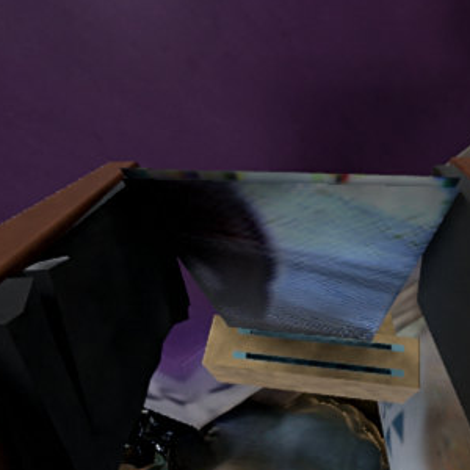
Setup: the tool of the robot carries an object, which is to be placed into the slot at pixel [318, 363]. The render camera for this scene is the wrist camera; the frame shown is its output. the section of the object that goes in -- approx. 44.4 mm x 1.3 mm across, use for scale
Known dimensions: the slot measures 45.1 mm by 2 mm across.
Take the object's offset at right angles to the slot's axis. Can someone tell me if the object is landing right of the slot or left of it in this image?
It's landing left of it.
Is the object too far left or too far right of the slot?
left
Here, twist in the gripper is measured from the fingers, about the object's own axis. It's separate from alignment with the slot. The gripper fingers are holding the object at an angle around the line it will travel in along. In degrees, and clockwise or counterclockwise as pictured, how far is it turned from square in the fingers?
7 degrees, clockwise
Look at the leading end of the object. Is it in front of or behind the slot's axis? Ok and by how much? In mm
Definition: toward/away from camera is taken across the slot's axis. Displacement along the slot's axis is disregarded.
behind, 8.7 mm
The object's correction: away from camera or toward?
Toward the camera.
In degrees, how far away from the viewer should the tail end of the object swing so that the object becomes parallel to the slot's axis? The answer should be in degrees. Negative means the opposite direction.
6
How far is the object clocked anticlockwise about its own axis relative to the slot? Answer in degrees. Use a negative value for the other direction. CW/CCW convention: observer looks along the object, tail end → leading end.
2
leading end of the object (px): (300, 333)
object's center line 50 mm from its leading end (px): (297, 279)
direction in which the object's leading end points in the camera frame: [-0.05, 0.41, 0.91]
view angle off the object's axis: 12 degrees
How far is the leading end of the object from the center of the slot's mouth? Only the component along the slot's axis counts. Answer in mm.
Unclear when looking along the axis: probably 0 to 14 mm. A side view would settle it.
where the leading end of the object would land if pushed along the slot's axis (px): (300, 336)
